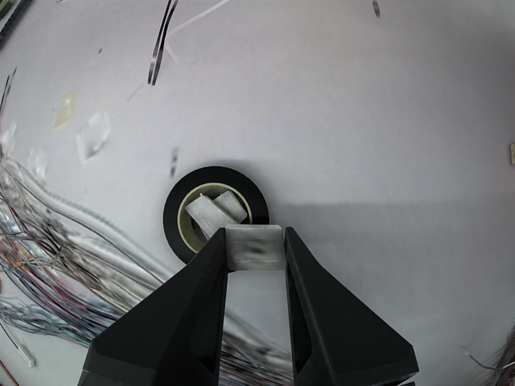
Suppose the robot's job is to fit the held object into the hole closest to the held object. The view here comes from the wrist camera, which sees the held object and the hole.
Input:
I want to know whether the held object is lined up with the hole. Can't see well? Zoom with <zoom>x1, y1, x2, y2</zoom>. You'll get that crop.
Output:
<zoom>130, 90, 400, 360</zoom>
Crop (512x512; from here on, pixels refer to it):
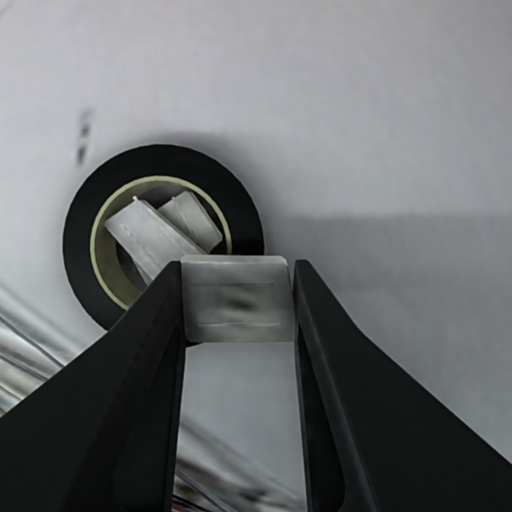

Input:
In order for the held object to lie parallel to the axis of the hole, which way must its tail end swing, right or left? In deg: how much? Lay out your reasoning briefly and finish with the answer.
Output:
Leading end at [240, 293]
10 mm back along its center line: [238, 305]
If it were straight, that would be at [239, 300]
The difference has a component of 0.4 px left
At about 4.32 px/mm, that's 0.4 / 4.32 = 0.1 mm
Its tail end leans asin(0.1 / 10) = 1° that way, so its leading end points right
Answer: 1° right

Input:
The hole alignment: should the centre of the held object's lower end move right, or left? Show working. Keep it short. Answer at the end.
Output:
Leading end at [240, 293], hole at [158, 249]
Gap along the axis ≈ 6.5 mm
Pushed straight in, it lands at [240, 288]
Its miss has a component of 82.1 px right
Scale that way ≈ 3.71 px/mm
Offset = 82.1 / 3.71 = 22.1 mm
Answer: Left

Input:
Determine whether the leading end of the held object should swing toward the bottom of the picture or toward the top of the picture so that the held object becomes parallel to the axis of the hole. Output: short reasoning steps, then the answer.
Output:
Leading end at [240, 293]
10 mm back along its center line: [238, 305]
If it were straight, that would be at [239, 300]
The difference has a component of 4.8 px toward the bottom of the picture
At about 4.2 px/mm, that's 4.8 / 4.2 = 1.1 mm
Its tail end leans asin(1.1 / 10) = 6° that way, so its leading end points toward the top of the picture
Answer: Down

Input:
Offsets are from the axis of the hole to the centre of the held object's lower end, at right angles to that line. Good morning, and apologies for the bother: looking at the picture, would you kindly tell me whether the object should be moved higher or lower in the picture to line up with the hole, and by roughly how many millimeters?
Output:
Higher, by 10.6 mm

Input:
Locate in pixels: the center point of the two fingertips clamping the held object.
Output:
[239, 279]

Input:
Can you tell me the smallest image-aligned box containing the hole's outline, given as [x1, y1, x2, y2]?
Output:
[94, 179, 227, 315]

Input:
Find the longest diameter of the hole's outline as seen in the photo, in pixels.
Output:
137

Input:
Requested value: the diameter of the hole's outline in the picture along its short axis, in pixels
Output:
132

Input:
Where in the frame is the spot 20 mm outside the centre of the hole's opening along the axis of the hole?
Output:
[140, 255]

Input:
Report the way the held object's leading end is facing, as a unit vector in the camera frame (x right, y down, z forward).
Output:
[0.03, -0.07, 1.00]

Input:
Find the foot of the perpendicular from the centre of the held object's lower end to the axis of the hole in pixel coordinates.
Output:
[153, 250]

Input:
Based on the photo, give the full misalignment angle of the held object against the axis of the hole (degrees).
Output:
7
